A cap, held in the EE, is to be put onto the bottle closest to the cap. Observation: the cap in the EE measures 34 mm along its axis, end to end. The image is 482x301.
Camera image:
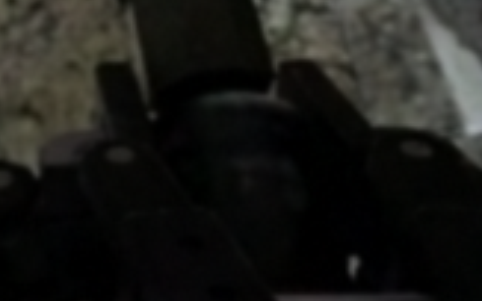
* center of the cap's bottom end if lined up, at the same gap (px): (222, 147)
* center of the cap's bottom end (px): (221, 142)
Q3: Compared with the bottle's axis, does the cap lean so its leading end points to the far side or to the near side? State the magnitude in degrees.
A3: far side, 13 deg
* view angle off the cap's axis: 57 deg
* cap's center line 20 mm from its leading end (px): (243, 242)
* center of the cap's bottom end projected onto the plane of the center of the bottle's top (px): (208, 89)
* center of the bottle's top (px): (209, 94)
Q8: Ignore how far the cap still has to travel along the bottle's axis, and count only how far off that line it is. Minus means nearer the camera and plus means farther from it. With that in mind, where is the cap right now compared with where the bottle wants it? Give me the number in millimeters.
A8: -2.6 mm
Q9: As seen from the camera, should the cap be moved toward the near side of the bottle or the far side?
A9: far
